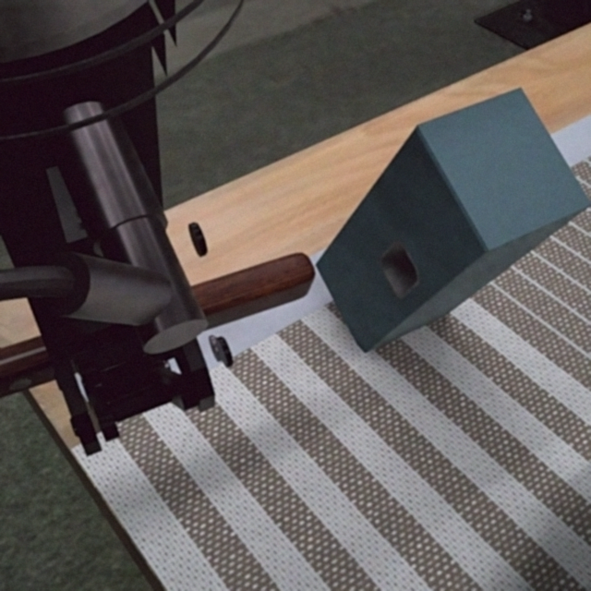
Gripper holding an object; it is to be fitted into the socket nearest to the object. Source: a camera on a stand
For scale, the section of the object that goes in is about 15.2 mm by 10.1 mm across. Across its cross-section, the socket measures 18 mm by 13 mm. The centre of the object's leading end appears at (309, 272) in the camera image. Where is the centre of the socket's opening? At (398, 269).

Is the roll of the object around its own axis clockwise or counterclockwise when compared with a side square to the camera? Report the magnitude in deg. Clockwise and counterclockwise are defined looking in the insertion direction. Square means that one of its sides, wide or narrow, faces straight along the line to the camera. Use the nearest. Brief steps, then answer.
Across its leading end, its midline runs from (303, 260) to (315, 284)
Square to the camera, that would run from (305, 258) to (314, 286)
So it's rolled about 24° counterclockwise
Answer: counterclockwise, 24 degrees
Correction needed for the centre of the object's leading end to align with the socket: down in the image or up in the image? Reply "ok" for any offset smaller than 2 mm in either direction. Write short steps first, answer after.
Leading end at (309, 272), socket at (398, 269)
Gap along the axis ≈ 26.8 mm
Pushed straight in, it lands at (385, 240)
Its miss has a component of 32.0 px up in the image
Scale that way ≈ 3.33 px/mm
Offset = 32.0 / 3.33 = 9.6 mm
Answer: down
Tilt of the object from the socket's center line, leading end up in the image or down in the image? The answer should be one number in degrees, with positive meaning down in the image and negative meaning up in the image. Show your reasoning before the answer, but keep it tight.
Leading end at (309, 272)
50 mm back along its center line: (145, 325)
If it were straight, that would be at (151, 338)
The difference has a component of 13.7 px up in the image
At about 3.71 px/mm, that's 13.7 / 3.71 = 3.7 mm
Its rear end leans asin(3.7 / 50) = 4° that way, so its leading end points down in the image
Answer: 4
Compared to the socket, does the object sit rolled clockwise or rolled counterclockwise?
counterclockwise
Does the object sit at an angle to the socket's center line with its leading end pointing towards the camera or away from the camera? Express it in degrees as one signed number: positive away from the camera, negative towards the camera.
0
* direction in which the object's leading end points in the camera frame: [0.89, -0.30, 0.35]
